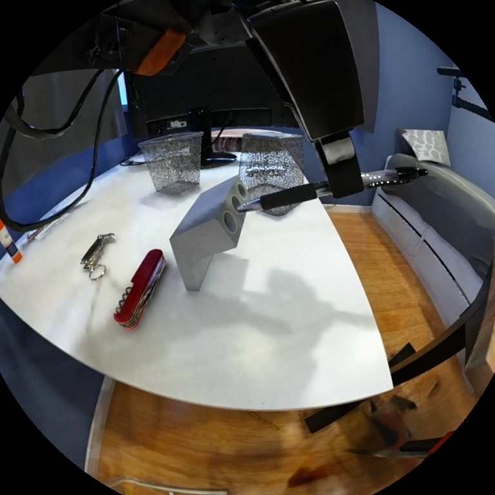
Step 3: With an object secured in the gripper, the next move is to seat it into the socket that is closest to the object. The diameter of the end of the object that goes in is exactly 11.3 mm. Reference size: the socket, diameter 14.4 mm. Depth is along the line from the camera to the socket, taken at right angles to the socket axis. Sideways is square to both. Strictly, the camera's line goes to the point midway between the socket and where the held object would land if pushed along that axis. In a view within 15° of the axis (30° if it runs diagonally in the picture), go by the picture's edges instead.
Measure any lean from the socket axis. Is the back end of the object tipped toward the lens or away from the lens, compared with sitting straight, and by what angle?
Away from the lens, 1.6°

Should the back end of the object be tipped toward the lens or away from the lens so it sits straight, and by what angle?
Toward the lens, 1.6°

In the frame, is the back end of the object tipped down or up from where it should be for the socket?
down

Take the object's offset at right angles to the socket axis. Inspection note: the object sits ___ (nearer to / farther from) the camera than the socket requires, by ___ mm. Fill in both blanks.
Nearer to, 2.8 mm

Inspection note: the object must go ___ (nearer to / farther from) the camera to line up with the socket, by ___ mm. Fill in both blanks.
Farther from, 2.8 mm

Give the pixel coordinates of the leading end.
(238,209)

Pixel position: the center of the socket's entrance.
(236,204)

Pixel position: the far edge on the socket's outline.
(240,203)

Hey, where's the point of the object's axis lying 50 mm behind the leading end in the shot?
(305,193)

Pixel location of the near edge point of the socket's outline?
(233,206)

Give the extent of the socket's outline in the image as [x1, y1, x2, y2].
[231, 195, 241, 213]

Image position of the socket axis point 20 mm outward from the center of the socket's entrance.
(260,194)

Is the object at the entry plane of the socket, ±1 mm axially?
Yes

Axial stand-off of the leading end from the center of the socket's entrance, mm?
0.8 mm

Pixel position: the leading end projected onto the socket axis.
(237,204)

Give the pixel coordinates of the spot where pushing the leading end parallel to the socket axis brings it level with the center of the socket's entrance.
(237,210)
